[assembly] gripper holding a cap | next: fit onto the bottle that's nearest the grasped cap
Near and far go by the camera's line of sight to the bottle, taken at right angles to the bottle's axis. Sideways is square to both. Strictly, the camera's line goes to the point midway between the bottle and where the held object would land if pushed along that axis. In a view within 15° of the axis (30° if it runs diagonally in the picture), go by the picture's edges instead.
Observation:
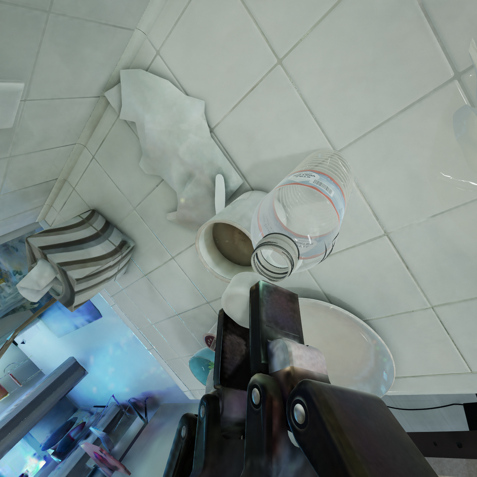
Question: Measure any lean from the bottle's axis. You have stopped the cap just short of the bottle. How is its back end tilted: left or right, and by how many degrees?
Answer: Right, 3°
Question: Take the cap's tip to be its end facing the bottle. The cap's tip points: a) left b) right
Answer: a
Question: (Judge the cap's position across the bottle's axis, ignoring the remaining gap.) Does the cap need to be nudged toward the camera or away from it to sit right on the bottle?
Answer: Away from it
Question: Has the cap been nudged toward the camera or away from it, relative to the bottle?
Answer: Toward it
